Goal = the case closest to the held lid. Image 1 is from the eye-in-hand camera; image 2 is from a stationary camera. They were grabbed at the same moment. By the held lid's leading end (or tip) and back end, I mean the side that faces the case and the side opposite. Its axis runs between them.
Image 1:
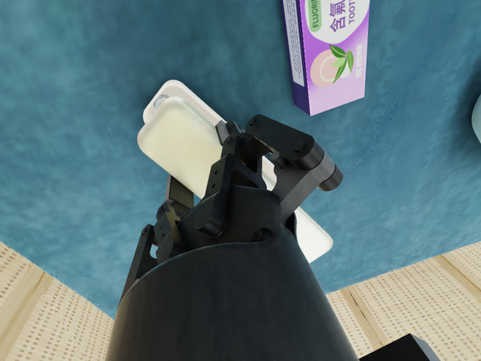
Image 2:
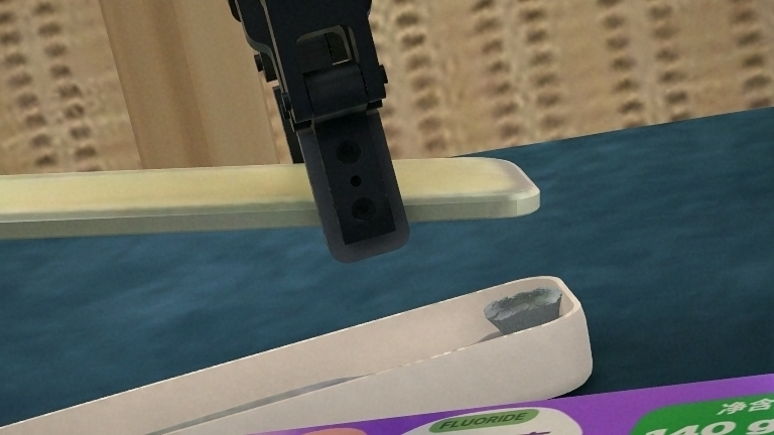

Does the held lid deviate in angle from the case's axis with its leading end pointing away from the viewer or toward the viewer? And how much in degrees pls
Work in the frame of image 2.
0°

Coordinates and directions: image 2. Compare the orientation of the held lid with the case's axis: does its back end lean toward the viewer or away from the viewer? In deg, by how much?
0°

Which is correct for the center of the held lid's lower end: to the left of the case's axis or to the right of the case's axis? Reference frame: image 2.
Left

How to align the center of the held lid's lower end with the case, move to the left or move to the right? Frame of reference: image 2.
Right
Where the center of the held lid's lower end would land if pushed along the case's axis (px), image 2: (220, 388)
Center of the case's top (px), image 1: (234, 162)
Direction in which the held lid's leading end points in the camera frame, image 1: [-0.03, -0.42, 0.91]
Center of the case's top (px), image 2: (234, 387)
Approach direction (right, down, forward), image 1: [-0.20, -0.56, 0.81]
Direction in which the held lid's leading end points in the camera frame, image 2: [0.01, 0.97, 0.23]
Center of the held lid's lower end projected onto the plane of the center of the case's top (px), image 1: (235, 166)

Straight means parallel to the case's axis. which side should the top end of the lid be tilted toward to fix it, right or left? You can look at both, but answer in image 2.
left

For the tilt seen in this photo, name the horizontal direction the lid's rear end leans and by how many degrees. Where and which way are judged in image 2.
Right, 14°
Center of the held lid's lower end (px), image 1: (246, 196)

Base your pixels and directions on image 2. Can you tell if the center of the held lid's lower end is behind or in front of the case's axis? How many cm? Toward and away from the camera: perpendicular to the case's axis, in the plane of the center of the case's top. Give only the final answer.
Behind, 0.2 cm

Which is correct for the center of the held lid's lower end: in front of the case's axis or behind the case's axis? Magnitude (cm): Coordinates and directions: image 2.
Behind, 0.2 cm
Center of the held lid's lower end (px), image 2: (170, 210)
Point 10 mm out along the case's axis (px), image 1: (236, 167)
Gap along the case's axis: 5.3 cm

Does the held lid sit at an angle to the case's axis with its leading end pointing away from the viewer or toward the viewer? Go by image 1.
Away

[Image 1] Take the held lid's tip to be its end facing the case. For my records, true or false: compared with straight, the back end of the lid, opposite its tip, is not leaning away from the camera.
True
